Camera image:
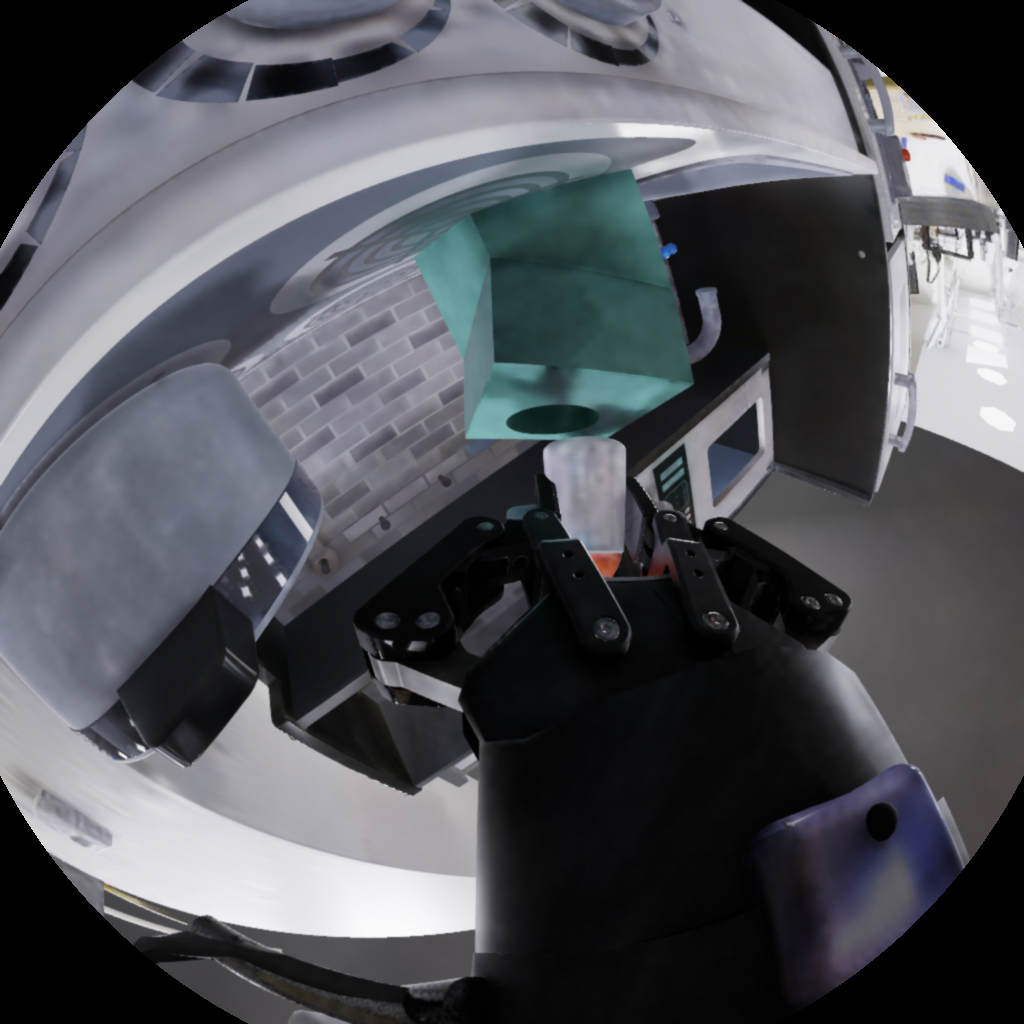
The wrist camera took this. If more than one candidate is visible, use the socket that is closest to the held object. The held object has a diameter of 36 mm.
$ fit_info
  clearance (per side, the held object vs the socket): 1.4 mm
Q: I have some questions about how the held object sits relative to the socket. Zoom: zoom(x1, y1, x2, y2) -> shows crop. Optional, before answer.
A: zoom(480, 380, 700, 600)
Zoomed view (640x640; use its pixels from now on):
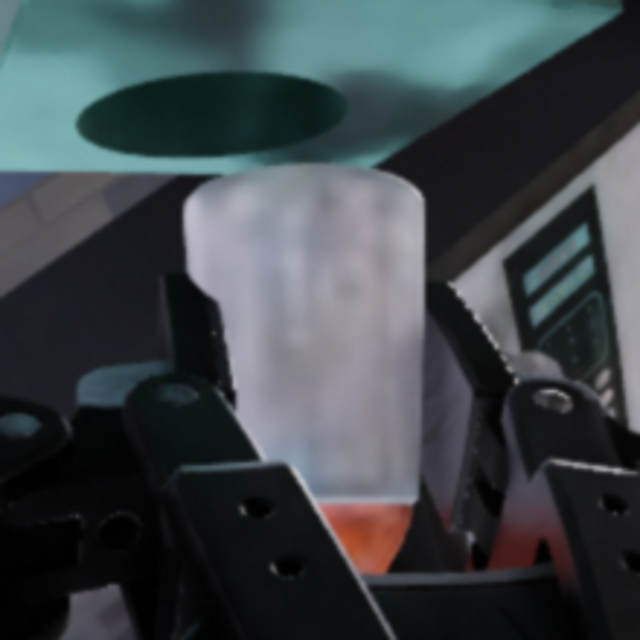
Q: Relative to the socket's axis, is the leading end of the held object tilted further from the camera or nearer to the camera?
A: further
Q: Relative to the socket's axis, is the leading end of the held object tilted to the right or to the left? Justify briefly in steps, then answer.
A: Leading end at [303, 195]
30 mm back along its center line: [308, 396]
If it were straight, that would be at [319, 396]
The difference has a component of 10.8 px to the left
At about 6.86 px/mm, that's 10.8 / 6.86 = 1.6 mm
Its rear end leans asin(1.6 / 30) = 3° that way, so its leading end points to the right
Answer: right
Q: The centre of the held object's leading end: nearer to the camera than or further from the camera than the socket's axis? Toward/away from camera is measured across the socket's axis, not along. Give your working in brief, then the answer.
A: Leading end at [303, 195], socket at [212, 119]
Gap along the axis ≈ 9.5 mm
Pushed straight in, it lands at [297, 134]
Its miss has a component of 22.0 px further from the camera
Scale that way ≈ 2.04 px/mm
Offset = 22.0 / 2.04 = 10.8 mm
Answer: further
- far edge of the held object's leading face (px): [301, 225]
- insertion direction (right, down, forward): [-0.05, -0.99, 0.09]
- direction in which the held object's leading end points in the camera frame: [0.01, -0.99, 0.12]
